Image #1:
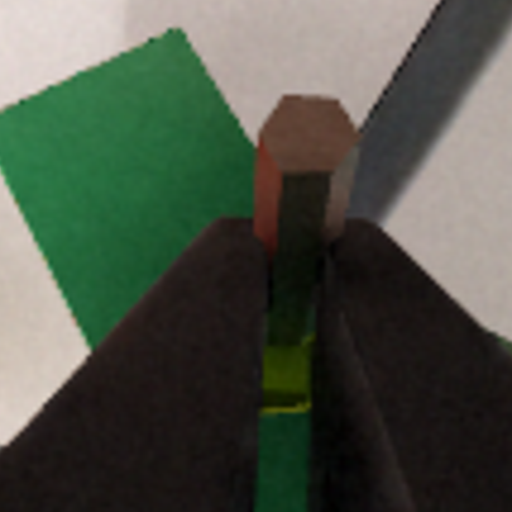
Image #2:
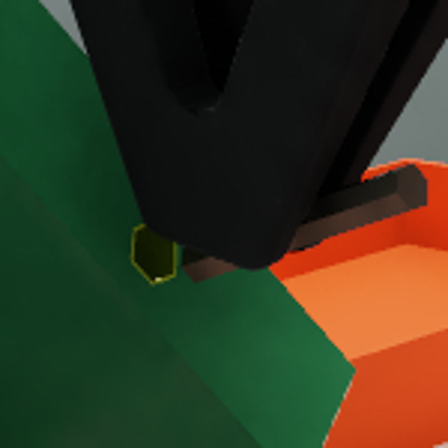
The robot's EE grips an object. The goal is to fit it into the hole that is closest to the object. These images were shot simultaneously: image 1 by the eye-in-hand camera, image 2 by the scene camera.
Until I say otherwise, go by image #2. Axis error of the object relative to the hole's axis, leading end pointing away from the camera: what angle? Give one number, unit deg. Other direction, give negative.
1.9
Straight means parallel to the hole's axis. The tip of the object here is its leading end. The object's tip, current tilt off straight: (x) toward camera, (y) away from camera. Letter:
y
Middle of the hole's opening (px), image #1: (281, 369)
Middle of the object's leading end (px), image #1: (285, 318)
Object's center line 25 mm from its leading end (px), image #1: (309, 150)
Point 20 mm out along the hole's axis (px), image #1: (283, 269)
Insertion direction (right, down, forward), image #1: [0.02, 0.49, 0.87]
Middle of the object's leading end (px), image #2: (196, 262)
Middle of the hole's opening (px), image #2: (155, 252)
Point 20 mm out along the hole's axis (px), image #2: (310, 197)
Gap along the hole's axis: 0.005 m
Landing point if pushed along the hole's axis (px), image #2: (161, 274)
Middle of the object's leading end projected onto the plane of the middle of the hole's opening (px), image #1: (284, 339)
